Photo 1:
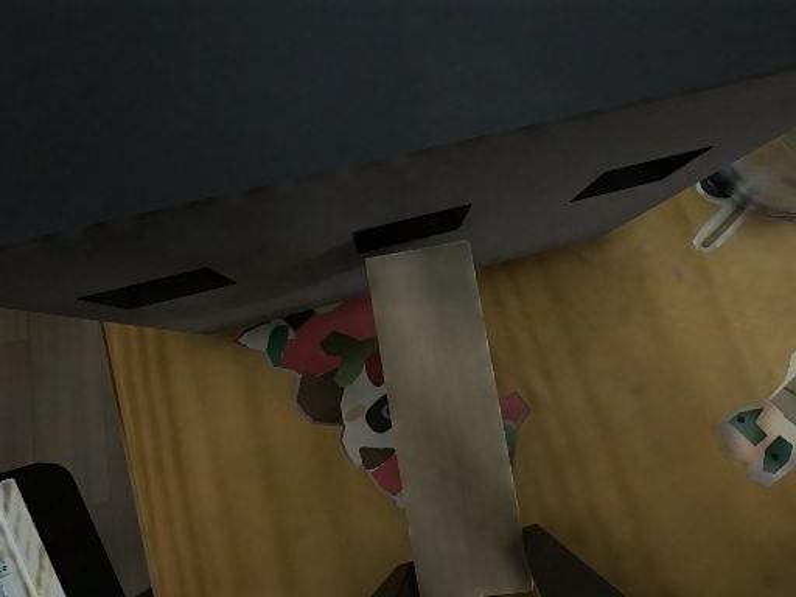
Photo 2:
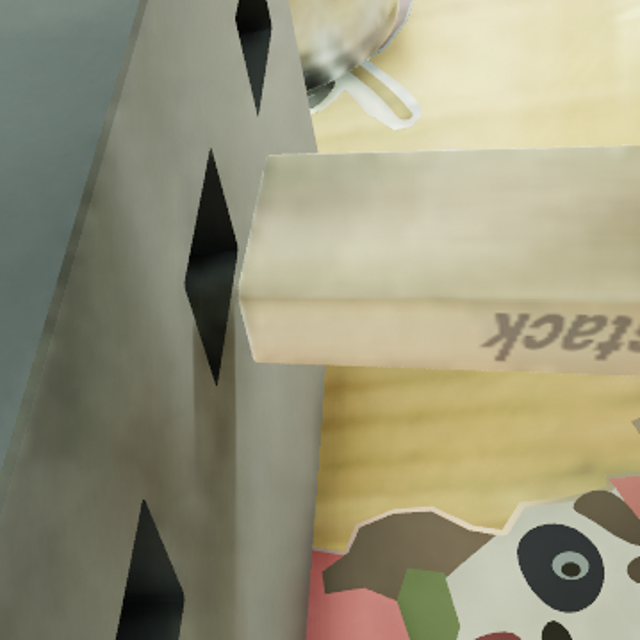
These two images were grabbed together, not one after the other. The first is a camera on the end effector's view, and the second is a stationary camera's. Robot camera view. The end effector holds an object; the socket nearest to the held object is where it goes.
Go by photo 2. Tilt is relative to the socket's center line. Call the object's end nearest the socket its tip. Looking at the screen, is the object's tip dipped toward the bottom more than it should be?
No
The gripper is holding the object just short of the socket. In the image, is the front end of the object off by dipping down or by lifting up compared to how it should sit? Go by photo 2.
up
